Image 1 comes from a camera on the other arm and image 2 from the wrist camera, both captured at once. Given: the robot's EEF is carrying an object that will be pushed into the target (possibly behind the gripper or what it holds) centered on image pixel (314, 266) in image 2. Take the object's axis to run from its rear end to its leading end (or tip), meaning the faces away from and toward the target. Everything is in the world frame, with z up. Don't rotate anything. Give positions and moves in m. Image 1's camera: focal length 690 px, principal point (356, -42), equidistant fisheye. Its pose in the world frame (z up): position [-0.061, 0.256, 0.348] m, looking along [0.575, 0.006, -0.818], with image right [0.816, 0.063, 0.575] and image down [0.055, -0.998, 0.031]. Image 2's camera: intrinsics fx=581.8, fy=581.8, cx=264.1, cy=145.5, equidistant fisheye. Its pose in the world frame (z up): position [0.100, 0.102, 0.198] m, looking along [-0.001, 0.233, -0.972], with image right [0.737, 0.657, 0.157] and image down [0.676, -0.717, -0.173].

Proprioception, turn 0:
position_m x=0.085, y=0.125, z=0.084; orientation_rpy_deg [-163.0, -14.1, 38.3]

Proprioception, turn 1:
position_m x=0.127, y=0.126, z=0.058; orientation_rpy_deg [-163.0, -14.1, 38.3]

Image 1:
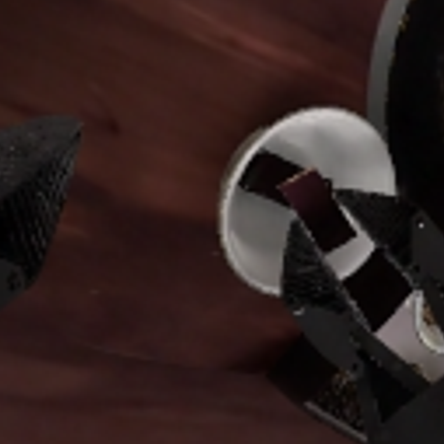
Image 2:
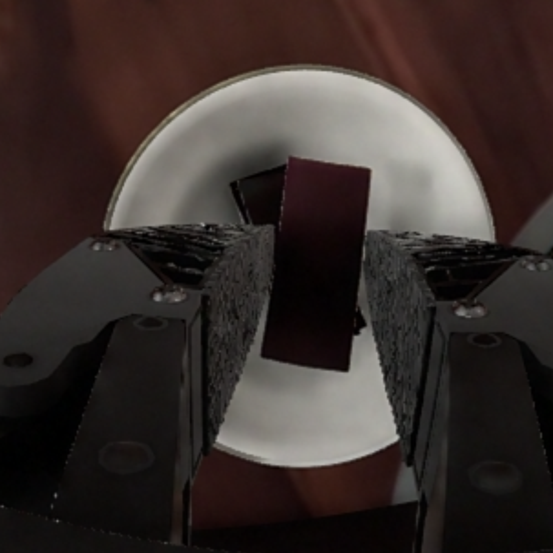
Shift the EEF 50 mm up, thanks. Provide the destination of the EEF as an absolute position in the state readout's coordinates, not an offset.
x=0.127, y=0.126, z=0.108
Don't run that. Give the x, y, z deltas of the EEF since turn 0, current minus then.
x=0.042, y=0.001, z=-0.026
